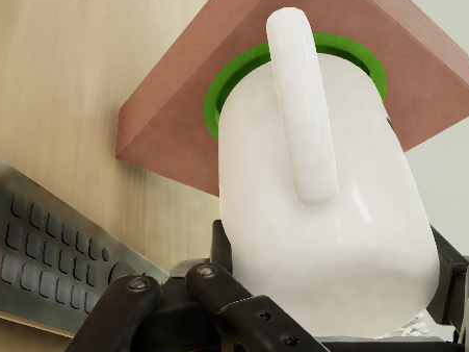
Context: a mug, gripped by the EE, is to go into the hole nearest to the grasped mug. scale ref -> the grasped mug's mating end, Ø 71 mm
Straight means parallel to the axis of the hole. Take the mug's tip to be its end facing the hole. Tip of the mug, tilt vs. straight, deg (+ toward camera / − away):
-11°

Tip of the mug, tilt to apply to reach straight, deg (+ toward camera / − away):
11°

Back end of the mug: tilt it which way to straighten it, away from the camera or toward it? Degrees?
Away from the camera, 11°

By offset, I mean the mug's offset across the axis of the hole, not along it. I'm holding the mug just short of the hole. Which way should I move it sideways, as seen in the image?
Left.

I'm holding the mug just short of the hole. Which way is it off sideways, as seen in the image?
Right.

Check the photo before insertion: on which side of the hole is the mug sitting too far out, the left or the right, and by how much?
The right, 1.0 mm

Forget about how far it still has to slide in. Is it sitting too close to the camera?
Yes
